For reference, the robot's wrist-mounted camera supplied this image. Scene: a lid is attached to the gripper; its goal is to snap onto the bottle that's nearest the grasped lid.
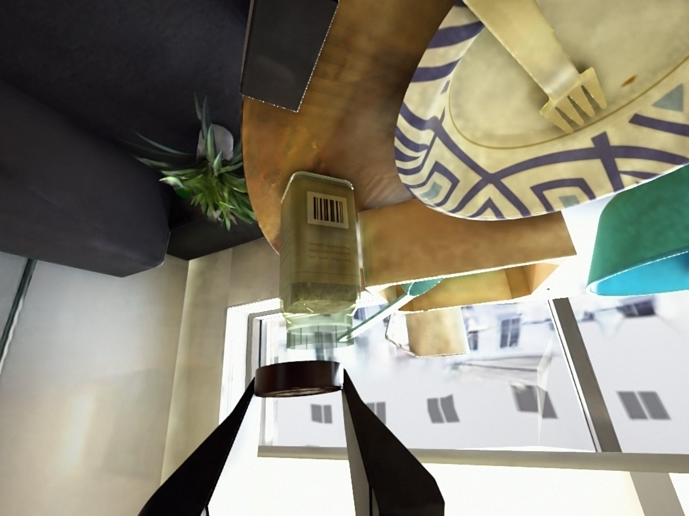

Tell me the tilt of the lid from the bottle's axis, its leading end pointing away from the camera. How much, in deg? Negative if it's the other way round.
7
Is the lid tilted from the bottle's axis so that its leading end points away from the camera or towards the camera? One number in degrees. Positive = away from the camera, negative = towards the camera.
7
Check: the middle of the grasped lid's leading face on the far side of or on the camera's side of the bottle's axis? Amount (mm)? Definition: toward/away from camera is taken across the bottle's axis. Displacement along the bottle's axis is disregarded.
Hard to tell from this view: probably between 17.0 mm to the camera's side and 7.0 mm to the far side. A closer look or another angle would help.
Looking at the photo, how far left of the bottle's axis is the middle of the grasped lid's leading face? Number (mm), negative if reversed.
11.4
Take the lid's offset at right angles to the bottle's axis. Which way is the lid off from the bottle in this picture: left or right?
left
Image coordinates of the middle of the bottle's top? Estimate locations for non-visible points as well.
[320, 346]
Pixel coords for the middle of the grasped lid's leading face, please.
[299, 368]
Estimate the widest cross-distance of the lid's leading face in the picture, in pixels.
87 px
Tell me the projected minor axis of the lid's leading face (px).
14 px
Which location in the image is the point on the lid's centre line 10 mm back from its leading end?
[300, 388]
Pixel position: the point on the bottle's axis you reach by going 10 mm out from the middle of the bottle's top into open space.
[321, 364]
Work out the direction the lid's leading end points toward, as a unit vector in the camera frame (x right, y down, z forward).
[-0.08, -0.88, 0.47]
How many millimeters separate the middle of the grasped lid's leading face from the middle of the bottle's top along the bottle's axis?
11.5 mm
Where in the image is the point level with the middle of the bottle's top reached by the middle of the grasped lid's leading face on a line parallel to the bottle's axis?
[299, 345]
